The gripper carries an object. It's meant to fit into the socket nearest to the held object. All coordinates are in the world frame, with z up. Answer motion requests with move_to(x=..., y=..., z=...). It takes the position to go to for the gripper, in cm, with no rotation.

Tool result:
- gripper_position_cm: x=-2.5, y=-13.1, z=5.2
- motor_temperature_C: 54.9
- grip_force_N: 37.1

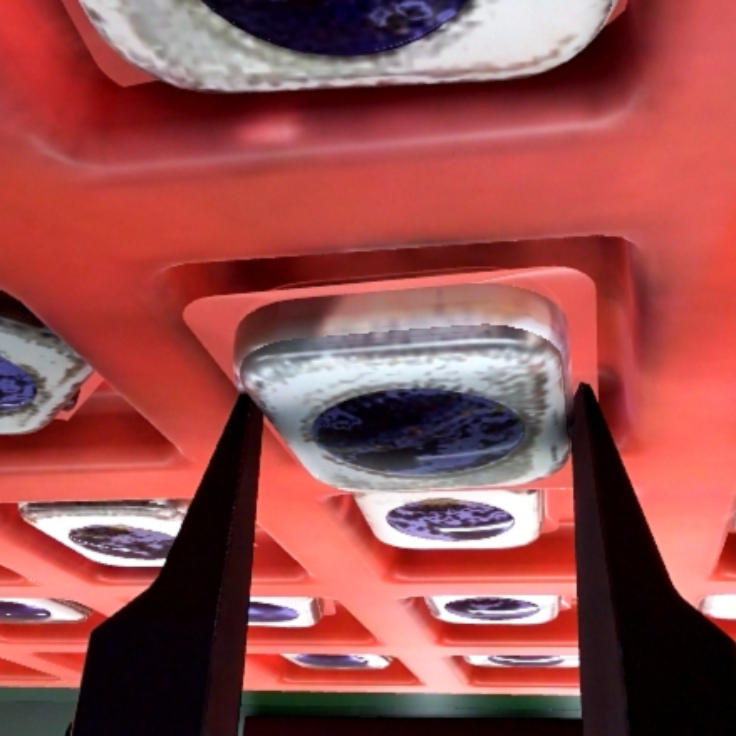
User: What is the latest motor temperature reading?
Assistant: 54.9 C
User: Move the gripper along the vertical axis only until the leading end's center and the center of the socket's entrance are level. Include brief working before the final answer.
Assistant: Now at x=-2.5, y=-13.1, z=5.2
Move by x=0.0, y=0.0, z=-0.2
x: -2.5 + 0.0 = -2.5
y: -13.1 + 0.0 = -13.1
z: 5.2 - 0.2 = 5.0
Answer: move_to(x=-2.5, y=-13.1, z=5.0)
